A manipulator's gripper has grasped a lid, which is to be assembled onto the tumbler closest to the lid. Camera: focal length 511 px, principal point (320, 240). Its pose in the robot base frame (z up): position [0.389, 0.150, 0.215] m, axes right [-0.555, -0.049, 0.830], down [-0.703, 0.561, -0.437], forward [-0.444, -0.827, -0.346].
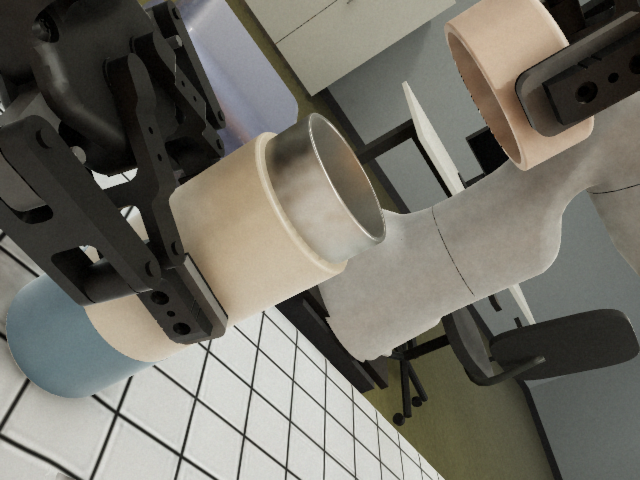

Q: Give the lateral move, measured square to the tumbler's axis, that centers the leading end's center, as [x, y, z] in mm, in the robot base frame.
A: [7.3, 18.3, 0.0]
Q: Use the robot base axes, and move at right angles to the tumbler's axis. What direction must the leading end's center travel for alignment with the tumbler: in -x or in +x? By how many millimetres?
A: 7 mm +x
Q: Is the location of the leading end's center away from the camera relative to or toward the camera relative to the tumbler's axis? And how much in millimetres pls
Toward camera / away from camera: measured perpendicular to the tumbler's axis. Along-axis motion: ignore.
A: 20 mm away
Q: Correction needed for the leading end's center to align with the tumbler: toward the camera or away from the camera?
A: Toward
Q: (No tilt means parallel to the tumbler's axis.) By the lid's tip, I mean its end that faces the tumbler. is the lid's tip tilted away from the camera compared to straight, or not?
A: no
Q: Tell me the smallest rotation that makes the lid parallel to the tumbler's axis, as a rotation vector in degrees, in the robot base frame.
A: [-5, 1, 0]
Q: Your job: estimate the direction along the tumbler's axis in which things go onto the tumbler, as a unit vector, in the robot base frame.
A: [0.00, 0.00, -1.00]
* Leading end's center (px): (483, 99)
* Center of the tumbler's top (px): (350, 176)
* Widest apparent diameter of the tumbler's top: 147 px
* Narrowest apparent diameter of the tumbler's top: 36 px
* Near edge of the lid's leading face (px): (495, 92)
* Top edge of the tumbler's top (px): (314, 111)
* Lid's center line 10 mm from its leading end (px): (507, 85)
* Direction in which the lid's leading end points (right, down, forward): [-0.84, 0.47, 0.26]
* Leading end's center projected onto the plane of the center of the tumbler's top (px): (359, 169)
